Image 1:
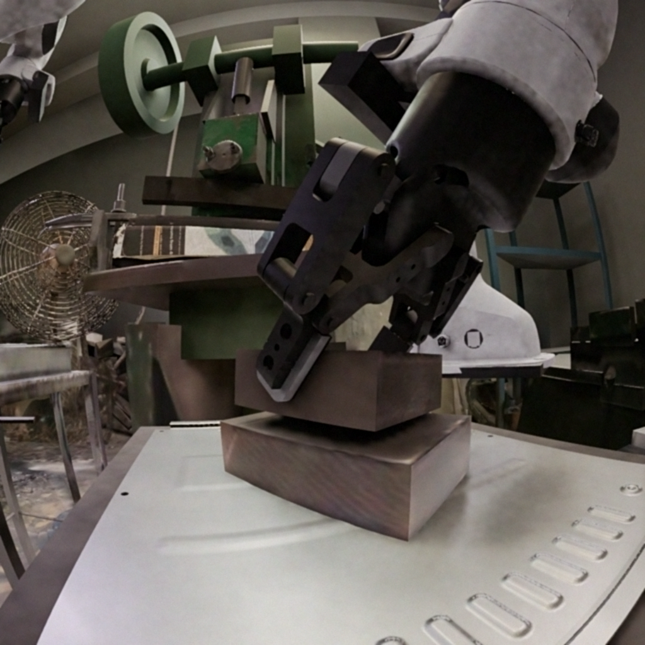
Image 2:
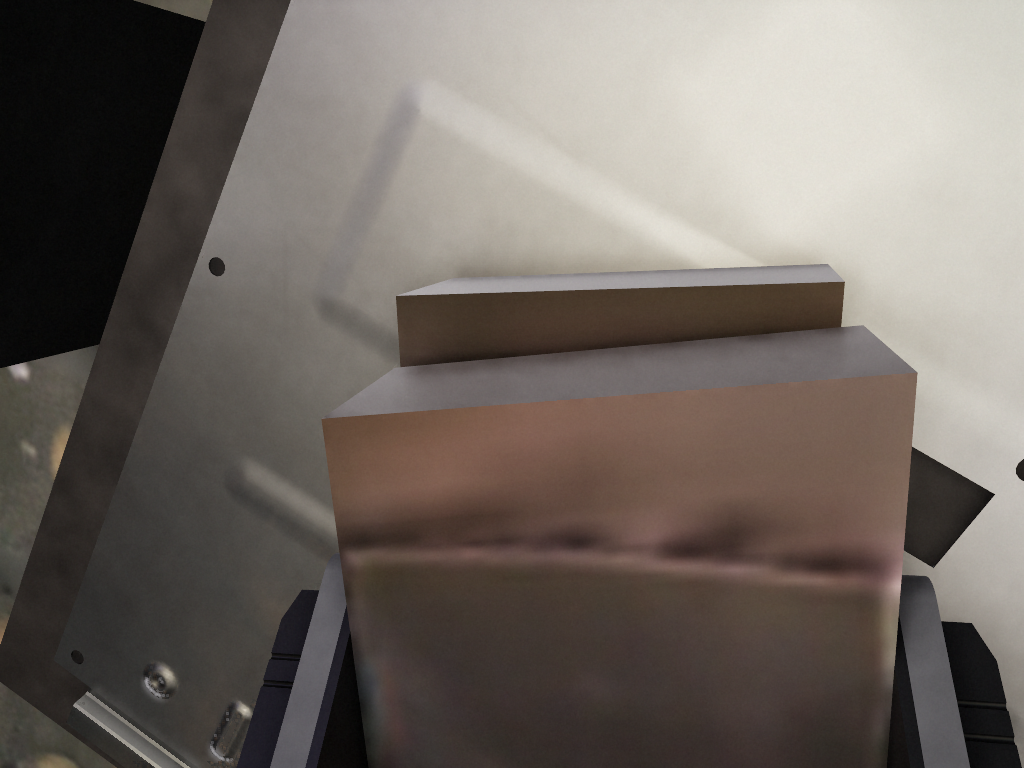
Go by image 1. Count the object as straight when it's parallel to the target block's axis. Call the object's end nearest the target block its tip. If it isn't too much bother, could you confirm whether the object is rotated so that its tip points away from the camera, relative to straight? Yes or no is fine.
No
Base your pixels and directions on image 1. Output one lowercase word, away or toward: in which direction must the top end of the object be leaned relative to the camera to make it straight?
toward
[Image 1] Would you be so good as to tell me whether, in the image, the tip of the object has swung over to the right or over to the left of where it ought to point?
It has swung 3.9° over to the left.
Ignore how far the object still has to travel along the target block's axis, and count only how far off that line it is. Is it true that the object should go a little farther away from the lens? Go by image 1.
No
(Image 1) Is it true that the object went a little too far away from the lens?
Yes
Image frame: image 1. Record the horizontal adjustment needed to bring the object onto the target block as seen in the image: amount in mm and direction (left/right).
2.2 mm right
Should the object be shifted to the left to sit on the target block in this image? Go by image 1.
No
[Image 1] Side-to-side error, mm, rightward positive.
-2.2 mm
